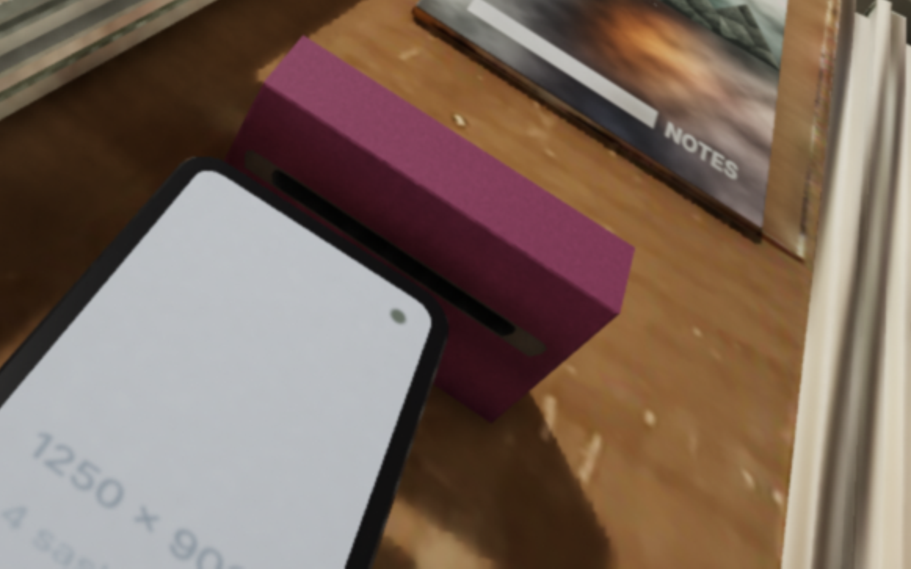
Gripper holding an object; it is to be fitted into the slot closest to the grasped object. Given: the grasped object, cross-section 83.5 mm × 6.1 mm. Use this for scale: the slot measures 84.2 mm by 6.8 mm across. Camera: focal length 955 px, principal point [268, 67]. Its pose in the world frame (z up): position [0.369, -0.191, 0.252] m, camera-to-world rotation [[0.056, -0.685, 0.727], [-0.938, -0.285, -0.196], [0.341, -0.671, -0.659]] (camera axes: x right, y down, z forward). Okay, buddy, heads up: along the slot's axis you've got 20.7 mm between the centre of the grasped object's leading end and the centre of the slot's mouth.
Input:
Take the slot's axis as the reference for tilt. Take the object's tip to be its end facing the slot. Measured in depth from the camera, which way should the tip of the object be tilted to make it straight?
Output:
Toward the camera

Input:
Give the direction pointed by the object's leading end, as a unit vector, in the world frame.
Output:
[0.91, -0.39, -0.13]

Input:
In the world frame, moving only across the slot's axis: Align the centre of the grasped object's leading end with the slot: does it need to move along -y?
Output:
yes

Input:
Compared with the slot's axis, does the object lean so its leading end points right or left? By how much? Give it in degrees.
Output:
left, 1.6°

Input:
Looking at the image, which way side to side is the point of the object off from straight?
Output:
Left

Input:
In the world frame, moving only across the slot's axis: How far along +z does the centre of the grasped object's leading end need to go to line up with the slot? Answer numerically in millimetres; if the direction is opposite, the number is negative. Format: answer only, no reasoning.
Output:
-14.2

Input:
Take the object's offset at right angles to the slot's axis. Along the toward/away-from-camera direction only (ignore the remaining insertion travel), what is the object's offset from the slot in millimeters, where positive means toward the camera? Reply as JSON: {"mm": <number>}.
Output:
{"mm": 15.8}

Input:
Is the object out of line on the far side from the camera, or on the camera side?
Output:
On the camera side, 15.8 mm.

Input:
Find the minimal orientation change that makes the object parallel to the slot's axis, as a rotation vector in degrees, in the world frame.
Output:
[-3, -7, -1]

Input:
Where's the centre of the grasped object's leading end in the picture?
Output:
[321, 230]

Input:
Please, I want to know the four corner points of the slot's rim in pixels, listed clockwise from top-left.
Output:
[275, 167], [518, 328], [506, 339], [268, 180]

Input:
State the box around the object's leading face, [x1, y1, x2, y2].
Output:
[215, 155, 434, 304]

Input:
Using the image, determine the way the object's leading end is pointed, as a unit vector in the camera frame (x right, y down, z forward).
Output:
[0.37, -0.43, 0.82]

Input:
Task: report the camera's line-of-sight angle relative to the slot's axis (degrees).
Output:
47.0°

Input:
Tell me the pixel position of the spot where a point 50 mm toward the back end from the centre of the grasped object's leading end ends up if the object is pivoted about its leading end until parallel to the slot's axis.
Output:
[238, 365]

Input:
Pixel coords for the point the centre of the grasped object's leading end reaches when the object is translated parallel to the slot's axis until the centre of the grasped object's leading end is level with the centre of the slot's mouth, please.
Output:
[349, 185]

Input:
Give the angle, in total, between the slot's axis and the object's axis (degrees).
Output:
7.5°
